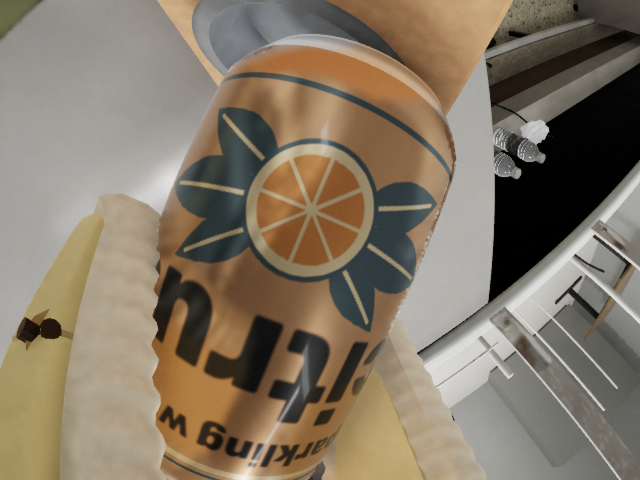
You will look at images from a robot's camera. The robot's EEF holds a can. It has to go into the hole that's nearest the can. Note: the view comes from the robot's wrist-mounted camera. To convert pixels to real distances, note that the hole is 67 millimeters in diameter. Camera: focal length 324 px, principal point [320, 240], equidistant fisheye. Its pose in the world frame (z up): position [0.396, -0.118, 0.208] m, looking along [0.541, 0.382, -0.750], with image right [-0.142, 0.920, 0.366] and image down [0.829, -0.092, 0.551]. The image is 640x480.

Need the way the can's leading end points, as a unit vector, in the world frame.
[-0.83, 0.43, -0.35]
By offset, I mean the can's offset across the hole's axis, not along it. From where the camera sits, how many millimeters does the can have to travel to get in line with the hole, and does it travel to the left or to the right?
16.6 mm, to the left
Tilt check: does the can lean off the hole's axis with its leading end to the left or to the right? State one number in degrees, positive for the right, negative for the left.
-3
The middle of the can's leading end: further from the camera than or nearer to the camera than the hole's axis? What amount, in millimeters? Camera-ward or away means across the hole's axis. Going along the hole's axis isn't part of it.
nearer, 15.9 mm
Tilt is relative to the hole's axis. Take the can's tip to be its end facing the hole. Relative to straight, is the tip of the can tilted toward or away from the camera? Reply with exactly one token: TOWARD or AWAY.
TOWARD
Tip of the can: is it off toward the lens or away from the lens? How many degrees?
Toward the lens, 3°
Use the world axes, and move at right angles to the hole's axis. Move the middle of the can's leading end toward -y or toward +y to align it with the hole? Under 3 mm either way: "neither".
-y
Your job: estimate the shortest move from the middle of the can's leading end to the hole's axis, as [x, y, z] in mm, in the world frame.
[2.7, -11.2, -19.8]
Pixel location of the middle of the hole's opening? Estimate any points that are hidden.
[298, 77]
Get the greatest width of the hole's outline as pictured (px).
207 px
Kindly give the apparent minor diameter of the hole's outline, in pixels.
98 px
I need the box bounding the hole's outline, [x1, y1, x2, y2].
[209, 2, 398, 132]
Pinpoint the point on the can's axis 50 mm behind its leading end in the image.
[280, 262]
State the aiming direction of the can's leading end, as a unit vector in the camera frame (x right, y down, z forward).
[0.39, -0.92, -0.02]
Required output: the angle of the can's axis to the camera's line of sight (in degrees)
65°
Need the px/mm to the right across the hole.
3.1
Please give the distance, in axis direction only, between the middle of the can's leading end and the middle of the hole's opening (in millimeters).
5.0 mm
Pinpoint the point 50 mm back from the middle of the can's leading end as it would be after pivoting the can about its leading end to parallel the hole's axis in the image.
[272, 260]
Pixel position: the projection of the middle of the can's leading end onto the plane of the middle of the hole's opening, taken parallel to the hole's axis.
[359, 80]
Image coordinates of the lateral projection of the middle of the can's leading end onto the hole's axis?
[291, 89]
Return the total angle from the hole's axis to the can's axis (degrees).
4°
